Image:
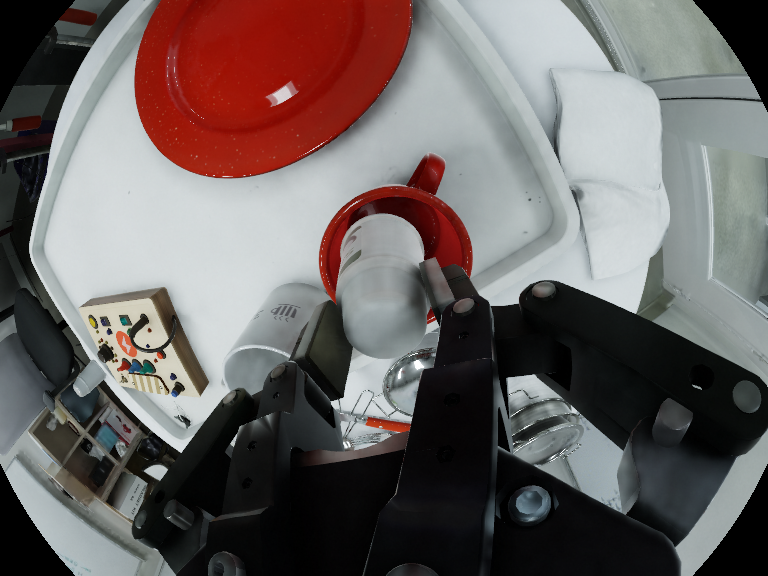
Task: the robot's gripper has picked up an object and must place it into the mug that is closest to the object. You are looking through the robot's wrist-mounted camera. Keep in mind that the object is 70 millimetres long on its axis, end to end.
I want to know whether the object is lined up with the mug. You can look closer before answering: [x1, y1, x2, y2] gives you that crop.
[310, 70, 650, 410]
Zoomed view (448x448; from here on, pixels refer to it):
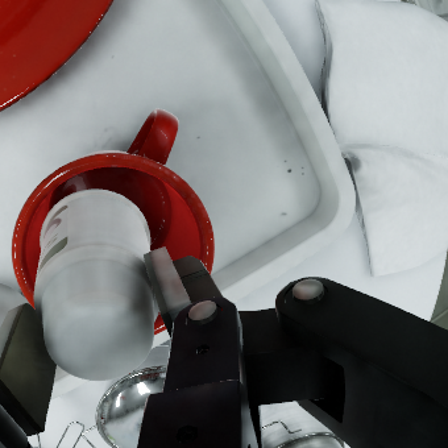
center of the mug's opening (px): x=113, y=259
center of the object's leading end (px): x=95, y=240
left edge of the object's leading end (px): x=40, y=242
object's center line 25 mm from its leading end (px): x=96, y=268
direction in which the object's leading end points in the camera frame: [-0.02, -0.50, 0.87]
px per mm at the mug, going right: 2.3
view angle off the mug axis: 21°
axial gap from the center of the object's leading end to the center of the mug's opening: 5.5 mm
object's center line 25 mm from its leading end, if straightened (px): x=93, y=262
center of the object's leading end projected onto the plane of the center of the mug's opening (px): x=95, y=236

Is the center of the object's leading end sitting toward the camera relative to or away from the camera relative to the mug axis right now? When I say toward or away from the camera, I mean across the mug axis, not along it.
toward

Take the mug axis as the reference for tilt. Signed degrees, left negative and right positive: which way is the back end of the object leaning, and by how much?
+2°

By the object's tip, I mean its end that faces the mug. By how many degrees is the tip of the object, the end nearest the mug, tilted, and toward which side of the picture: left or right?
2° to the left

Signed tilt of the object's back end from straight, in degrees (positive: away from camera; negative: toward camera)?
+5°

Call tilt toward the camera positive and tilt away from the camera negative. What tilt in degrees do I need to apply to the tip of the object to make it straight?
-5°
